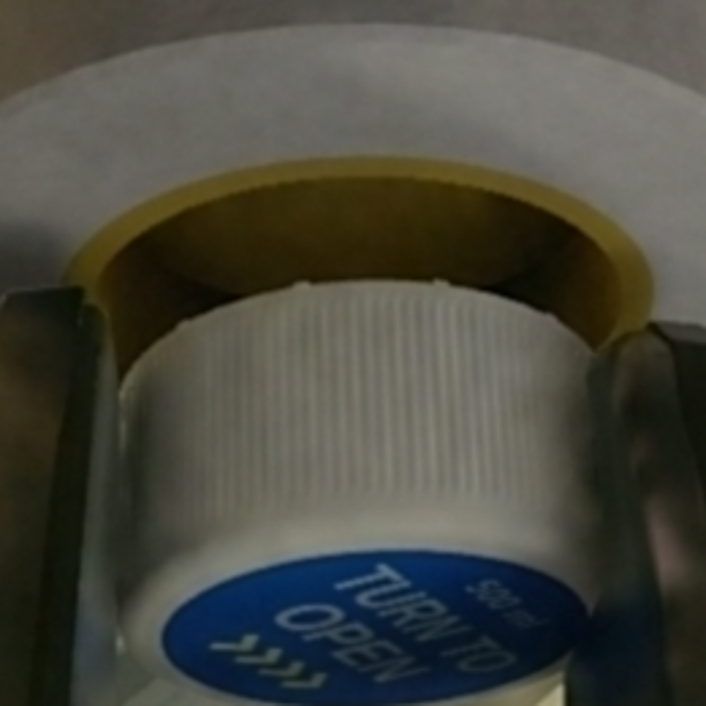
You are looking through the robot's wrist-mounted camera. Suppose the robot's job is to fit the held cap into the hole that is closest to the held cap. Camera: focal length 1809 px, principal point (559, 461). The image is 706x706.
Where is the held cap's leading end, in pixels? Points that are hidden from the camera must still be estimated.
(366, 408)

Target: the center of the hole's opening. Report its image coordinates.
(361, 318)

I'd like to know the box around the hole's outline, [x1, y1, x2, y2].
[91, 176, 622, 426]

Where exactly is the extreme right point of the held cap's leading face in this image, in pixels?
(606, 398)

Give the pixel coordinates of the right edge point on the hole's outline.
(621, 310)

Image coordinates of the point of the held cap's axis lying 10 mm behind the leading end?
(373, 554)

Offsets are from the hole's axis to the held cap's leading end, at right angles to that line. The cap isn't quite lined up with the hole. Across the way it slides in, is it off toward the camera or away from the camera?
away

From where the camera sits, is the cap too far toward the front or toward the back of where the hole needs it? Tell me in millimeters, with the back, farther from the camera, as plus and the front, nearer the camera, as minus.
+6.3 mm

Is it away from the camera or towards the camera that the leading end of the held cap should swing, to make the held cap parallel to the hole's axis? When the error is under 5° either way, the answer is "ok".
ok

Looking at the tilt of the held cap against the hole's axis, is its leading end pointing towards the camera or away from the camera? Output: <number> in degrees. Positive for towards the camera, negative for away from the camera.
-4

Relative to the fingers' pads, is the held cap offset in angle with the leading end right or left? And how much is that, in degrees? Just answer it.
0°
